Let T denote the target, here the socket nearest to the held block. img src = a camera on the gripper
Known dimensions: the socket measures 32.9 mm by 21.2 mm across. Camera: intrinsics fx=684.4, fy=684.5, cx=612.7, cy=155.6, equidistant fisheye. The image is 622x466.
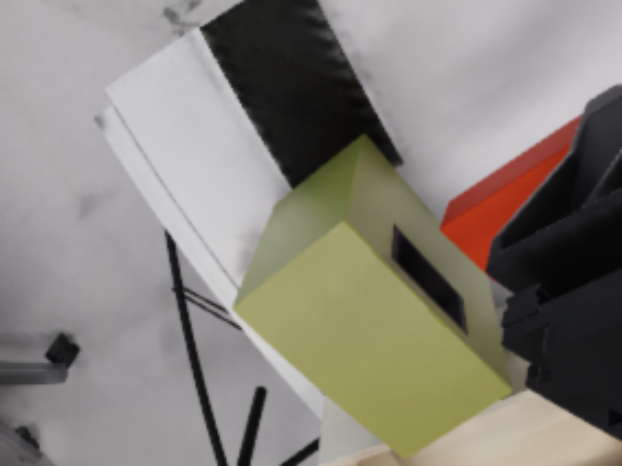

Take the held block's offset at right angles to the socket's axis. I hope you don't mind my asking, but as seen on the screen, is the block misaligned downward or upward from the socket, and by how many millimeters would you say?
Upward, 1.9 mm
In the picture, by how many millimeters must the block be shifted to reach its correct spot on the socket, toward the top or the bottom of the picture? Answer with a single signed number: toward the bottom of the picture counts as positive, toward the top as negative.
+1.9 mm
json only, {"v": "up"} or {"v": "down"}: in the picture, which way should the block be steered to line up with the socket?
{"v": "down"}
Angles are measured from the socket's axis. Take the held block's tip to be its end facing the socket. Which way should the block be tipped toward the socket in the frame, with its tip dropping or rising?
dropping
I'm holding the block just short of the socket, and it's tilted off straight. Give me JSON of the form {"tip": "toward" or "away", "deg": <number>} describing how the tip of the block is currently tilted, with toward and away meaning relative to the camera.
{"tip": "away", "deg": 19}
